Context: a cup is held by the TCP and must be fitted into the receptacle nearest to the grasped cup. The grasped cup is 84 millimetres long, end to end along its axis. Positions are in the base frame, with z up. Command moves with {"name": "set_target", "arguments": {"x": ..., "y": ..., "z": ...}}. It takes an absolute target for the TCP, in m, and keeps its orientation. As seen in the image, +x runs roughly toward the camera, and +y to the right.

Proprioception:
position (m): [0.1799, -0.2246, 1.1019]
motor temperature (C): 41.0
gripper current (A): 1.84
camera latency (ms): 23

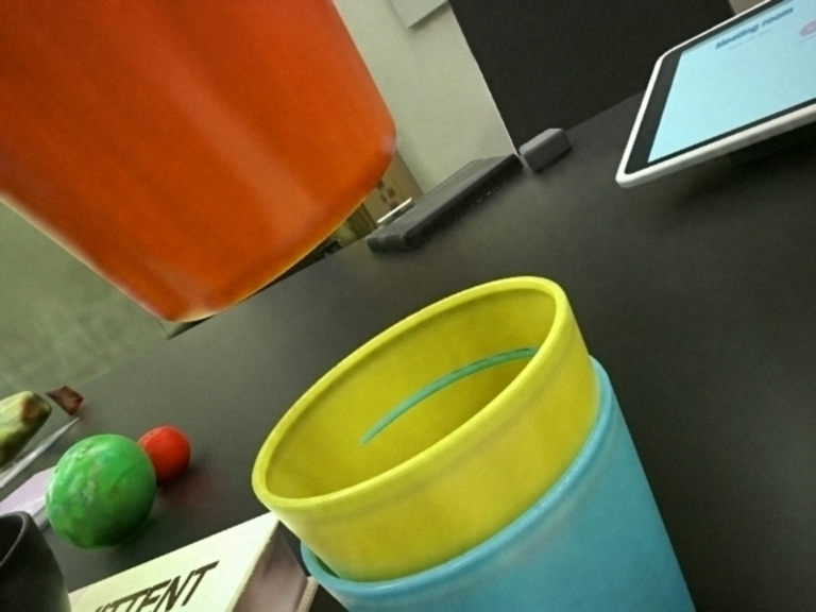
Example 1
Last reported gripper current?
1.84 A

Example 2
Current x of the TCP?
0.1799 m
